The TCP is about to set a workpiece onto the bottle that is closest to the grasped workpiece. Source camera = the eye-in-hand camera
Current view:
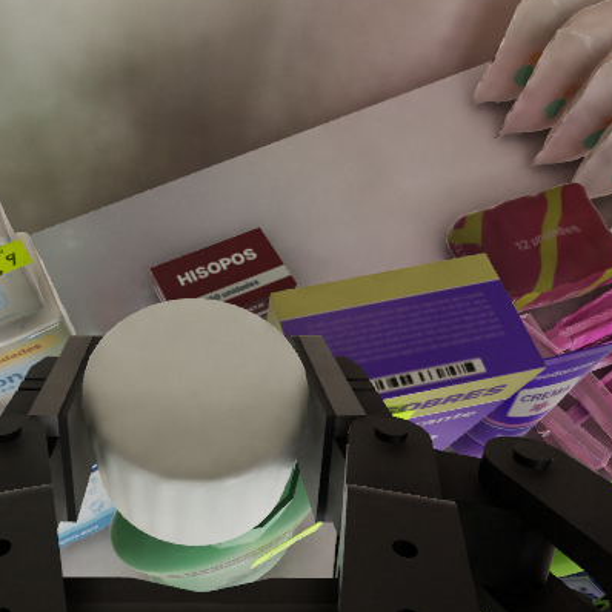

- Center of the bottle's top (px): [225, 455]
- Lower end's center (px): [194, 453]
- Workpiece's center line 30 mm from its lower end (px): [196, 388]
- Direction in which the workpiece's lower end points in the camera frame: [0.00, 0.59, 0.81]
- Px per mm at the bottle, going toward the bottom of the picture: 4.1
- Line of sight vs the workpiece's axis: 23 degrees

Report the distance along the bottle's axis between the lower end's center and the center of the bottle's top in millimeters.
Unclear when looking along the axis: probably 0 to 13 mm. A side view would help.
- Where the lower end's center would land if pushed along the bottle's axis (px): [195, 463]

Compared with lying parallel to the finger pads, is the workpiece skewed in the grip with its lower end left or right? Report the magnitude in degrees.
Left, 1 degree

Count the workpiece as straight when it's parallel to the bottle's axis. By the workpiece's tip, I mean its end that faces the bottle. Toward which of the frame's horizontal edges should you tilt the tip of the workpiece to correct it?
Toward the top edge

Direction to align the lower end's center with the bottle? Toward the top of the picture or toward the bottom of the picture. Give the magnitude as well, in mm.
Up, 2.0 mm

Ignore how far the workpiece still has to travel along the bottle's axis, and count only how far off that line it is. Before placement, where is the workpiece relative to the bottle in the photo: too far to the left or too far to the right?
It's too far to the left.
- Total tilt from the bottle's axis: 10 degrees
